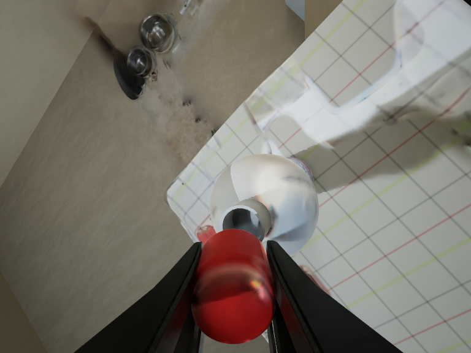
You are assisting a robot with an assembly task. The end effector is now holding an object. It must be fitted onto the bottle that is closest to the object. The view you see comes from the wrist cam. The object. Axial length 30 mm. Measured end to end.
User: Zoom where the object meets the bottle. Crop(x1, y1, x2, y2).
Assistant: crop(150, 160, 330, 340)
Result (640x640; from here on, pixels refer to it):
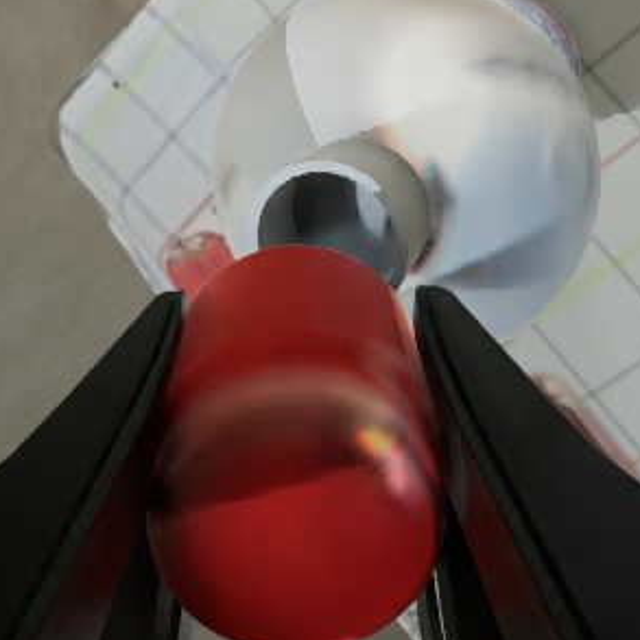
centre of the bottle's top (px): (325, 242)
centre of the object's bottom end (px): (297, 350)
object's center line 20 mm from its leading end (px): (297, 460)
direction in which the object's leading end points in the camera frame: [-0.01, -0.16, 0.99]
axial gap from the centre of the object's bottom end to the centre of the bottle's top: 11.7 mm
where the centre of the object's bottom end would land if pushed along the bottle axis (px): (326, 312)
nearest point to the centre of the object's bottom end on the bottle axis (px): (295, 272)
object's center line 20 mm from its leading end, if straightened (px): (227, 440)
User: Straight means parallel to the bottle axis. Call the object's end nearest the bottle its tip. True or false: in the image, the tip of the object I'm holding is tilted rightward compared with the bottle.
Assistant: False
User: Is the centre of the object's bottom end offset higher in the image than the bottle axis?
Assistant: no
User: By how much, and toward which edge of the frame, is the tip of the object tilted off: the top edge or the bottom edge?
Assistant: 4° toward the top edge
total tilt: 20 deg
